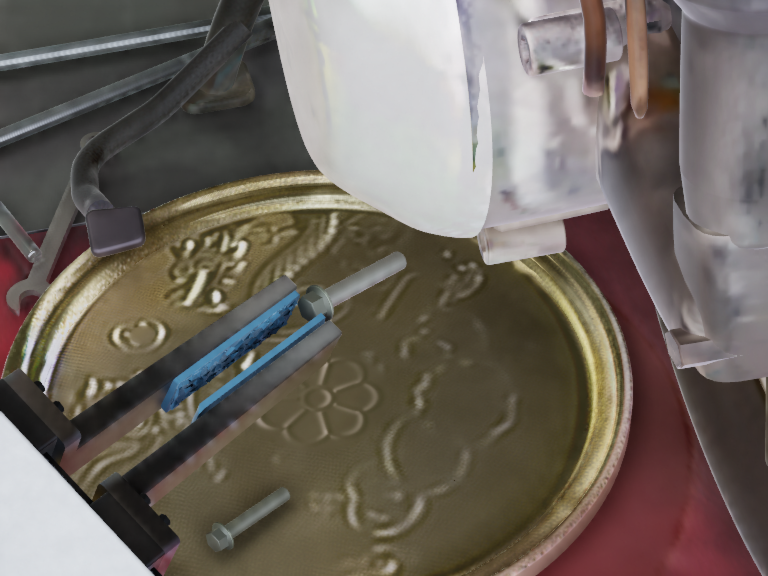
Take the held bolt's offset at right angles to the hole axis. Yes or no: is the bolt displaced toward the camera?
Yes
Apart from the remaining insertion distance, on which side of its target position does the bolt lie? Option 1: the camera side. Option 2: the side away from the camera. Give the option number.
1
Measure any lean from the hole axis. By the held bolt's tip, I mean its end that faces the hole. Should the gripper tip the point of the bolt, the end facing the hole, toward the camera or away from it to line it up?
Toward the camera
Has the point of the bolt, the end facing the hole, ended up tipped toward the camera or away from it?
Away from it
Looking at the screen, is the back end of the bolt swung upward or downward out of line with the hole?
downward
